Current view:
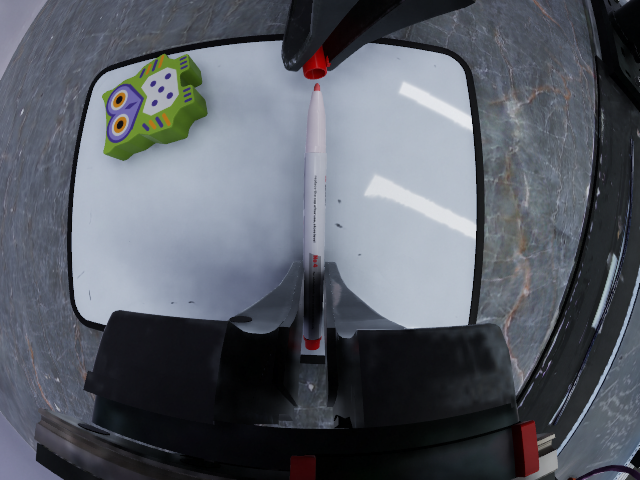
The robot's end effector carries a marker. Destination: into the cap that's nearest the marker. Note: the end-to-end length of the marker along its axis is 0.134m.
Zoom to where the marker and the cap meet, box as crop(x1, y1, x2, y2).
crop(250, 60, 350, 160)
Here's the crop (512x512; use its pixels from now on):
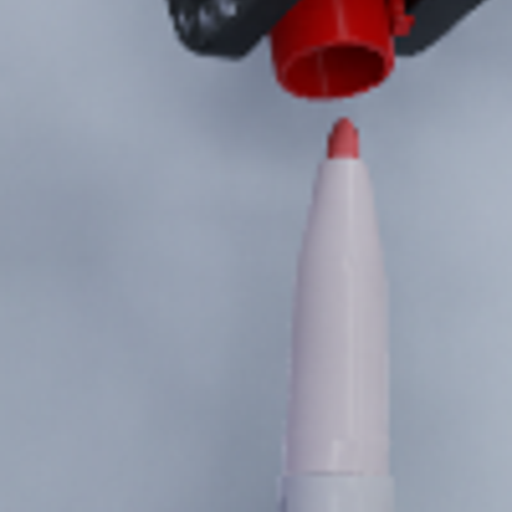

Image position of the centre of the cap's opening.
(335, 71)

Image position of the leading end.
(344, 119)

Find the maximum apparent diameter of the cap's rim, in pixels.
102

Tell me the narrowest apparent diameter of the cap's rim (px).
50

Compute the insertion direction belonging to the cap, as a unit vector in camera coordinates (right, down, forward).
[-0.15, -0.99, -0.04]

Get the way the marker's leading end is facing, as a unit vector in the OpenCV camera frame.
[0.02, -0.97, -0.26]

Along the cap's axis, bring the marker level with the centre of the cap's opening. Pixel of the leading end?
(338, 86)

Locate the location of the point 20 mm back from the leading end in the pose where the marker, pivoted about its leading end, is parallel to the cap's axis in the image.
(379, 318)

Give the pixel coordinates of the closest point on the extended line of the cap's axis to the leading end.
(341, 104)

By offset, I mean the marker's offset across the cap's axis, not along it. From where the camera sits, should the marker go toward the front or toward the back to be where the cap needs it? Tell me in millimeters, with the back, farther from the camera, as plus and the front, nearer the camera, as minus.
-2.8 mm

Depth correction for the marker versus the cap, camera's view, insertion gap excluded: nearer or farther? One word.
nearer

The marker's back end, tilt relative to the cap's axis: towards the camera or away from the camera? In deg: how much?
12° away

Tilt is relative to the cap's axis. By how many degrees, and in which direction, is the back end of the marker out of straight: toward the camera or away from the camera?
12°, away from the camera

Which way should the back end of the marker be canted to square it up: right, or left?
It should be canted right.

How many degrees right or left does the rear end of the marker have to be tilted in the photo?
11° right.
